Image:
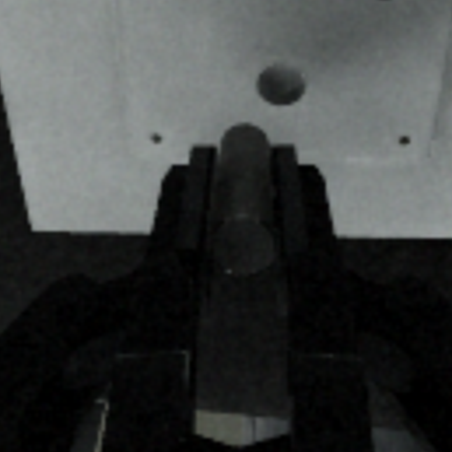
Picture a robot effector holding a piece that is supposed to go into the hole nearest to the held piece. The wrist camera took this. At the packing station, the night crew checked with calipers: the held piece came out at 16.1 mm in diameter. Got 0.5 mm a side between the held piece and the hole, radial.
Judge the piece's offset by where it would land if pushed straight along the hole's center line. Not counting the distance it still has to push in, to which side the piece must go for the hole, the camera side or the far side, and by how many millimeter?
To the camera side, 9 mm.

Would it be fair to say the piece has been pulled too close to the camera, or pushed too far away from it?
pushed

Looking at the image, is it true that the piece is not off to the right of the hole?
Yes

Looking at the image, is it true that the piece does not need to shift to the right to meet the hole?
No

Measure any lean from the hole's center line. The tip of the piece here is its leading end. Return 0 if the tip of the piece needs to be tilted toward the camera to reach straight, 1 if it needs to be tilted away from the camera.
0

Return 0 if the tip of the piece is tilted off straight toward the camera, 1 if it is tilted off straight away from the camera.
1

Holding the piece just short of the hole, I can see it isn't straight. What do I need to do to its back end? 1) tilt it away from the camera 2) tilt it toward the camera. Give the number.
1
